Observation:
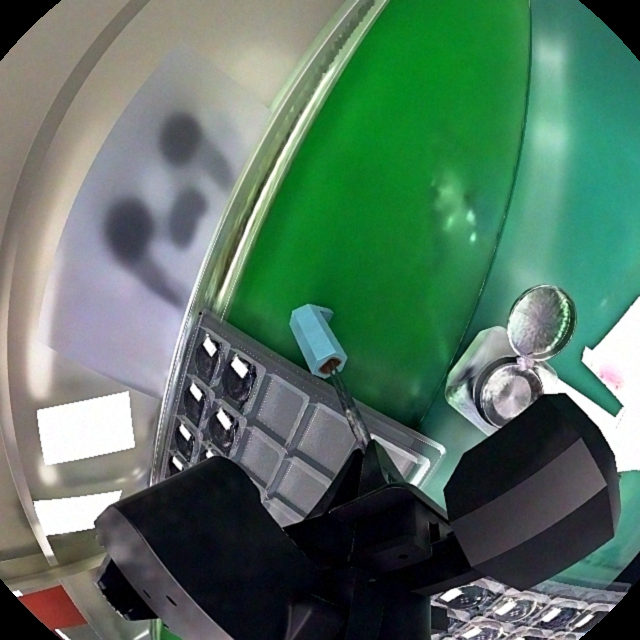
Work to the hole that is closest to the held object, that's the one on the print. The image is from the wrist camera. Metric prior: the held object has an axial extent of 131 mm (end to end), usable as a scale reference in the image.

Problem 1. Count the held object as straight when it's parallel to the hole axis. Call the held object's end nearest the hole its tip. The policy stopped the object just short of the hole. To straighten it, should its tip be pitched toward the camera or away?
Its tip should be pitched away from the camera.

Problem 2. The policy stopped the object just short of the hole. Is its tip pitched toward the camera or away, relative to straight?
Its tip is pitched toward the camera.

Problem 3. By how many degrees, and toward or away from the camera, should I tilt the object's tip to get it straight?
5 degrees, away from the camera.

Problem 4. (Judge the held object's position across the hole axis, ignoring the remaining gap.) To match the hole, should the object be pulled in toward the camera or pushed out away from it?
Pushed out

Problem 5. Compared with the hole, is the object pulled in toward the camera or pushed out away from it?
Pulled in

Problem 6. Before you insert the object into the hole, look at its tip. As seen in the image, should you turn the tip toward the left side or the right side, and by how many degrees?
The left side, 3 degrees
